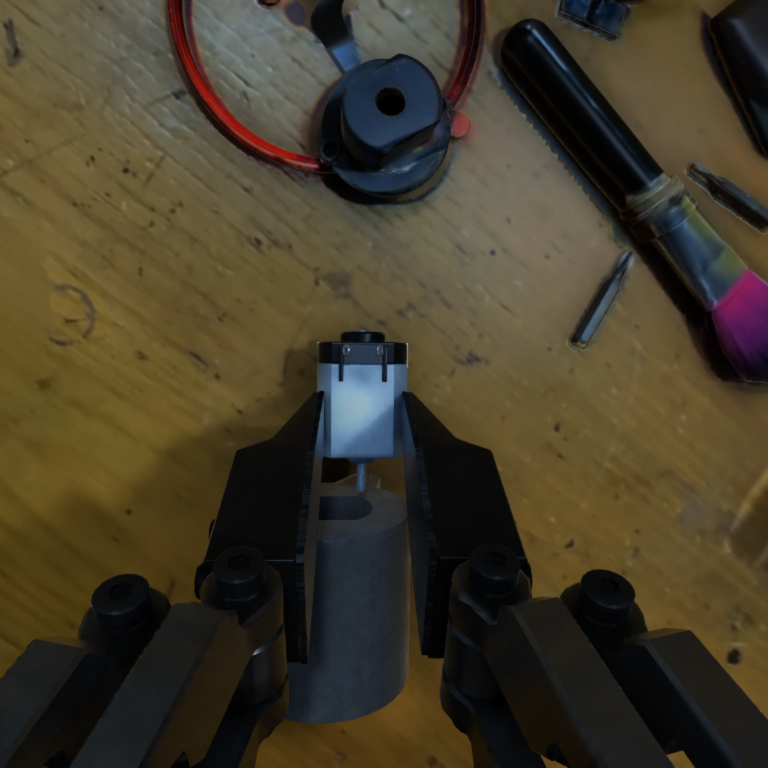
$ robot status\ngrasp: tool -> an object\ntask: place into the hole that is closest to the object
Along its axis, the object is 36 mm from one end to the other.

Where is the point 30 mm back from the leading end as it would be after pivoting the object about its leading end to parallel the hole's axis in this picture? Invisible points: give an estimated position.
(362, 359)

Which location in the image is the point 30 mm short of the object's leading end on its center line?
(362, 358)

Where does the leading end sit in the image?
(361, 491)

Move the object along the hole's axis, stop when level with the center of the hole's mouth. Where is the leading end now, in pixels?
(361, 504)

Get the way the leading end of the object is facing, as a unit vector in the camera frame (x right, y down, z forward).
[-0.01, 1.00, 0.03]

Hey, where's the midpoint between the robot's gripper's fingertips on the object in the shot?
(362, 399)

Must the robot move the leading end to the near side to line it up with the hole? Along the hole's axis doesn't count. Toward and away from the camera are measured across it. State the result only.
yes

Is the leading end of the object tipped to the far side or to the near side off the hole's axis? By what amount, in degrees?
near side, 7°

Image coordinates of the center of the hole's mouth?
(325, 507)
